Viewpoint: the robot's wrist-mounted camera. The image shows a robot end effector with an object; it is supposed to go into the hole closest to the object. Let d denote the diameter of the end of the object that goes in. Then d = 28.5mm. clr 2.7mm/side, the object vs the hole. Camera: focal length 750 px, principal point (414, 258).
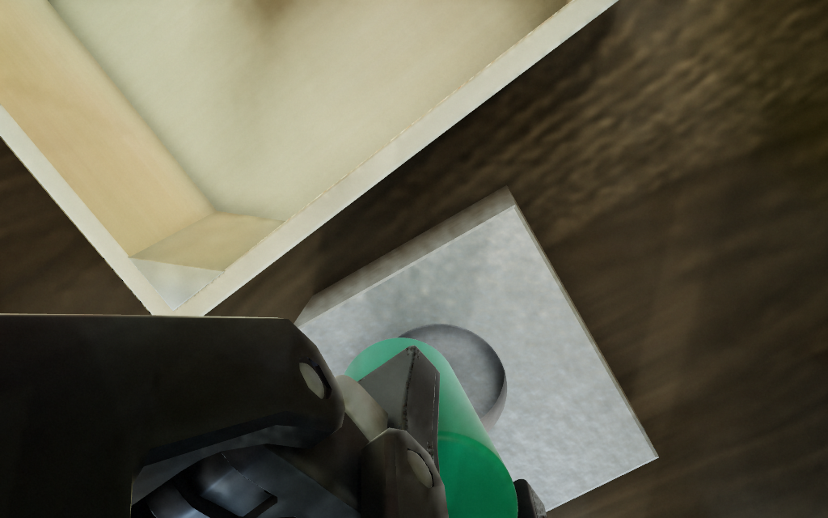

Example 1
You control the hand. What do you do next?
Tilt the object's rear end 9° left and 6° to the far side, pivoting on its leading end. Shift the object 9.8 mm right. Then slide it straight in.
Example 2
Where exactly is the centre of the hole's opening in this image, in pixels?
(439, 388)
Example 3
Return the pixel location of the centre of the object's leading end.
(398, 395)
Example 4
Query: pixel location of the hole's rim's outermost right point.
(507, 397)
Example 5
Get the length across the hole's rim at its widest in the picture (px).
135
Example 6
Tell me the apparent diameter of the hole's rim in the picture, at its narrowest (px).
126
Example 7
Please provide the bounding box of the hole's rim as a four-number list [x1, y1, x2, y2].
[372, 323, 506, 451]
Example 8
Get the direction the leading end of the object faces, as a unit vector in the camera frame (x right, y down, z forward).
[-0.10, -0.14, 0.98]
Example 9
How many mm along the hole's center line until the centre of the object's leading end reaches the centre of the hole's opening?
9.2 mm
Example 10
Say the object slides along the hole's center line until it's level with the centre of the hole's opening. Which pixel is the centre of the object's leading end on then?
(401, 380)
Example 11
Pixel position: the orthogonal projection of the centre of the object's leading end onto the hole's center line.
(438, 404)
